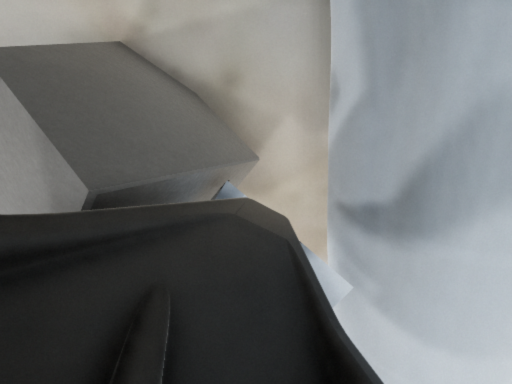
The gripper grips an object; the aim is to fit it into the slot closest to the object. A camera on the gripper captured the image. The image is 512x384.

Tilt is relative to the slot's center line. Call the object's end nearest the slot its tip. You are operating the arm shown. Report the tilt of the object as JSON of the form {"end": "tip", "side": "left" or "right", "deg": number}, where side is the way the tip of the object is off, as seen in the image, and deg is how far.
{"end": "tip", "side": "left", "deg": 4.8}

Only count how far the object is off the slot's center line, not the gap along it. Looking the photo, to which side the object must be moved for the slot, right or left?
Right

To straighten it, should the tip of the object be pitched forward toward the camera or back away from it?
The tip should be pitched back away from the camera.

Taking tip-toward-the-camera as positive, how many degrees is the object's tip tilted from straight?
4.5 degrees

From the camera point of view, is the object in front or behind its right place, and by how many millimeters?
In front, 8.3 mm

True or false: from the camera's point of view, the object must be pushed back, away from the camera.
True
